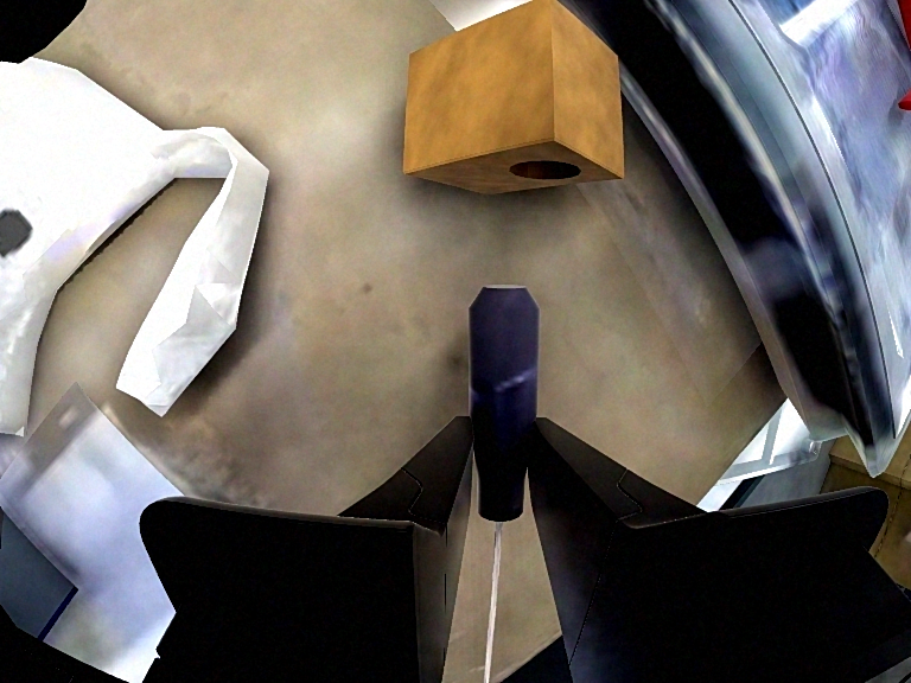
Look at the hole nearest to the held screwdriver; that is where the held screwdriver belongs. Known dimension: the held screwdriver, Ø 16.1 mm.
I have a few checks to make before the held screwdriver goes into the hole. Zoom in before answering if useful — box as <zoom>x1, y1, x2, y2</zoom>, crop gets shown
<zoom>300, 40, 790, 530</zoom>
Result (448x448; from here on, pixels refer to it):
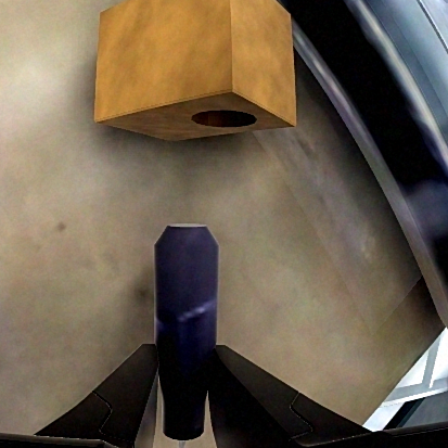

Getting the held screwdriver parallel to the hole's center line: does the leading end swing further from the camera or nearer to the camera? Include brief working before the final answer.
If it were straight, the held screwdriver would be seen about 89° from end-on
It's seen about 95° from end-on
Its rear end leans 95 - 89 = 6° further from the camera, so its leading end points nearer to the camera
Answer: Further

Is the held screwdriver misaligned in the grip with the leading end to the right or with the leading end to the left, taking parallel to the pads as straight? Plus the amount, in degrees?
2° left

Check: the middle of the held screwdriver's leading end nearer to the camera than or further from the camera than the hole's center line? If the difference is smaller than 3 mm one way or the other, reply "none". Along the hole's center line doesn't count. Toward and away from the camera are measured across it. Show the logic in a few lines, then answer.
Leading end at [187, 225], hole at [224, 119]
Gap along the axis ≈ 27.8 mm
Pushed straight in, it lands at [189, 112]
Its miss has a component of 5.7 px nearer to the camera
Scale that way ≈ 1.06 px/mm
Offset = 5.7 / 1.06 = 5.4 mm
Answer: Nearer

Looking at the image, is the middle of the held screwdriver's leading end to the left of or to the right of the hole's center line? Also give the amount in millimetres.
8.7 mm left

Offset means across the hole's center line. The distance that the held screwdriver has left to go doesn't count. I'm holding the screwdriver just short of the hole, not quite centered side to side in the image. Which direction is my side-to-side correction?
Rightward.

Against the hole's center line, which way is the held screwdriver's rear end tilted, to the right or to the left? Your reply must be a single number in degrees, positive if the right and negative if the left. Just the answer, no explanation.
1

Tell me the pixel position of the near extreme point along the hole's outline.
[225, 110]

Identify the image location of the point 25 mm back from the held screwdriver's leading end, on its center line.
[185, 324]

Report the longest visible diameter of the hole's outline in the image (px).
65

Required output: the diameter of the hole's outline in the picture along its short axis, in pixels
17

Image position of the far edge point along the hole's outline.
[222, 127]

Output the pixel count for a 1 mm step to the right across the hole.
3.9

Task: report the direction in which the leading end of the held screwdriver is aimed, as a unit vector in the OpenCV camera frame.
[-0.01, -0.98, -0.21]

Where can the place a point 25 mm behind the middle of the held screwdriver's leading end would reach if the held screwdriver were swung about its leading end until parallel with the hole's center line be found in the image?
[183, 327]

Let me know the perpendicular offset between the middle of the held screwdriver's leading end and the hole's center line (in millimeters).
10.2

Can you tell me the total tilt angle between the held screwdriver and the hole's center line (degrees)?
6
